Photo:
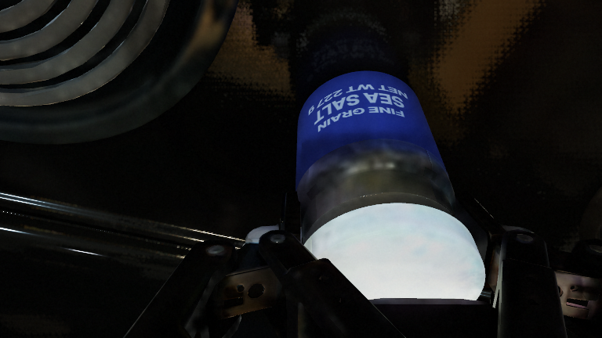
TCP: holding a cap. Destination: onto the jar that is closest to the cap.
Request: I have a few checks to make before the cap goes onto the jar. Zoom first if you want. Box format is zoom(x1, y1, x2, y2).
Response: zoom(200, 58, 480, 338)
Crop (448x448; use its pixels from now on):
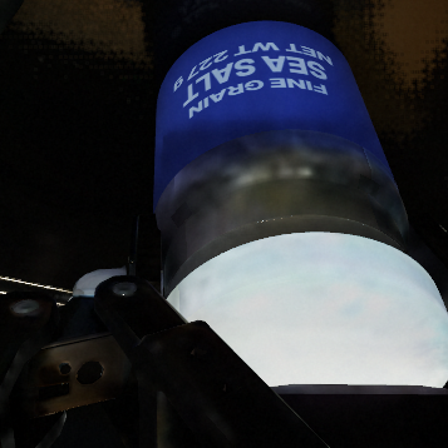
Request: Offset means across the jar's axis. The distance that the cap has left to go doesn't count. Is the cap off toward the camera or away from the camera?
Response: away from the camera
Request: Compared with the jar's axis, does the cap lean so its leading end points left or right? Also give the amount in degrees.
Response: Left, 0.9°
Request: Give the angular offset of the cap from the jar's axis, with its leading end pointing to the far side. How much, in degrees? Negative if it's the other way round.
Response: 3.1
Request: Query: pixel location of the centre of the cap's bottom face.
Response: [294, 334]
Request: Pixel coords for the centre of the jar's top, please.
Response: [288, 304]
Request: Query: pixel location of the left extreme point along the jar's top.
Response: [167, 323]
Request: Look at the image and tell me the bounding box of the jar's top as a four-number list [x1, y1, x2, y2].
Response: [165, 216, 416, 372]
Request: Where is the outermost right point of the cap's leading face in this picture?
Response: [441, 310]
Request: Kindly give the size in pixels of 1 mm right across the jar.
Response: 4.3
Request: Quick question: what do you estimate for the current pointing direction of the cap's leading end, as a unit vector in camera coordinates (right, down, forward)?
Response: [0.00, -0.61, 0.79]
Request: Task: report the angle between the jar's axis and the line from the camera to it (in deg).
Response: 53.6°
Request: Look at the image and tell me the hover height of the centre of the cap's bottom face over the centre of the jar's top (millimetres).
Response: 5 mm
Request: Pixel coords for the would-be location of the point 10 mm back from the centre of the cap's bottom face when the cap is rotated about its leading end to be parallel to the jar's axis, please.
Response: [302, 372]
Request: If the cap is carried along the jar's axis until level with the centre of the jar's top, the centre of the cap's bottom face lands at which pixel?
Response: [291, 316]
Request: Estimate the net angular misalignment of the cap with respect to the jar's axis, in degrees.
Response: 3.2°
